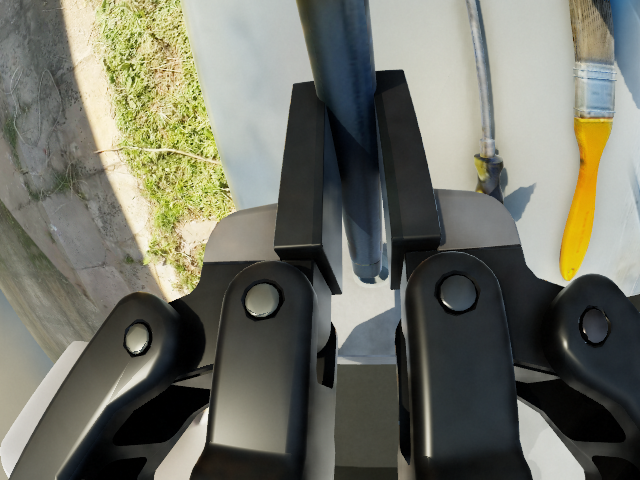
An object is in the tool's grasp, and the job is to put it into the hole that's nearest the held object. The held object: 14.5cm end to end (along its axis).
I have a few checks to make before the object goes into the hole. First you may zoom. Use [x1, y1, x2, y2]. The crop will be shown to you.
[300, 200, 410, 310]
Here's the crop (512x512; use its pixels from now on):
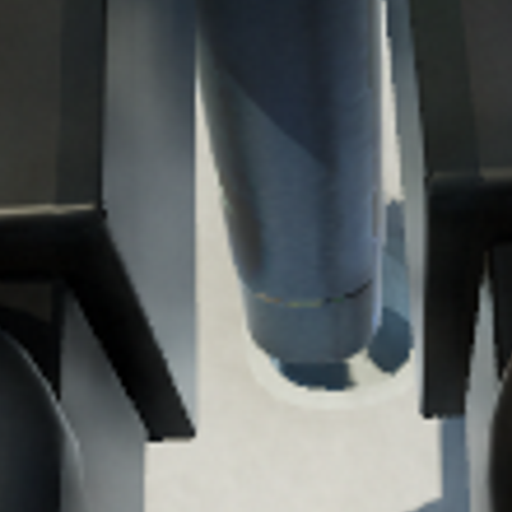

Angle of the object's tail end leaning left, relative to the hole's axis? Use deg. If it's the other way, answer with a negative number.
-4.2

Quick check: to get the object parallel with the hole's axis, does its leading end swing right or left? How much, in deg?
Right, 4.2°

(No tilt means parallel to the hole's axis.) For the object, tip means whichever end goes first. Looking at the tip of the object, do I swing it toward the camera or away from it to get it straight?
Away
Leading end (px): (313, 307)
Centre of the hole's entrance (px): (339, 317)
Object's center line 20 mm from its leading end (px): (301, 175)
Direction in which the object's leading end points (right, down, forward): [0.17, 0.51, 0.84]
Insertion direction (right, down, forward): [0.23, 0.45, 0.87]
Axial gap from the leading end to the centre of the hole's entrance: 3.3 mm
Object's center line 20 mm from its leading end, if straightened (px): (283, 195)
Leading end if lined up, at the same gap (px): (335, 301)
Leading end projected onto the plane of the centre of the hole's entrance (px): (317, 323)
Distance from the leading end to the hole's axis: 1.8 mm
